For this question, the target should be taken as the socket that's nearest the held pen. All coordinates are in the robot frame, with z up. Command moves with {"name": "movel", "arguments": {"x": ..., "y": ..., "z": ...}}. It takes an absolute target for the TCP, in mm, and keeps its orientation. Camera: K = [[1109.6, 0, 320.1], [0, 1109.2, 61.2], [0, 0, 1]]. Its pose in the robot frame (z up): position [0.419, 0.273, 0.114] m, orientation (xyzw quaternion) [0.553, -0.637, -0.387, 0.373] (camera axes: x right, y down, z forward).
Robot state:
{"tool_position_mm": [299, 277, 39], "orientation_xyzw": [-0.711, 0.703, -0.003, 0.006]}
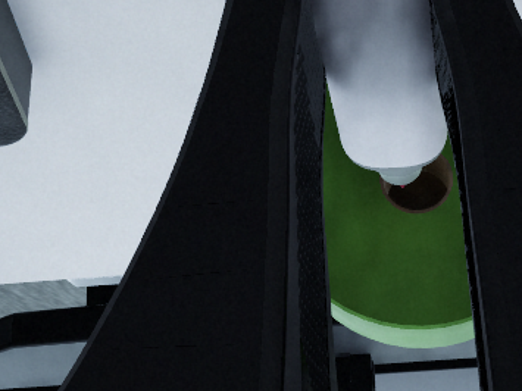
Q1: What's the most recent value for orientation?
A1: [-0.711, 0.703, -0.003, 0.006]

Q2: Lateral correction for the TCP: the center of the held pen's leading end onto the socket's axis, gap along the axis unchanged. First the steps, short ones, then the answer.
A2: Now at [299, 277, 39]
Move by [0, -2, -2]
x: 299 + 0 = 299
y: 277 - 2 = 275
z: 39 - 2 = 37
So: {"name": "movel", "arguments": {"x": 299, "y": 275, "z": 37}}

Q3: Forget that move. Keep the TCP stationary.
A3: {"name": "movel", "arguments": {"x": 299, "y": 277, "z": 39}}
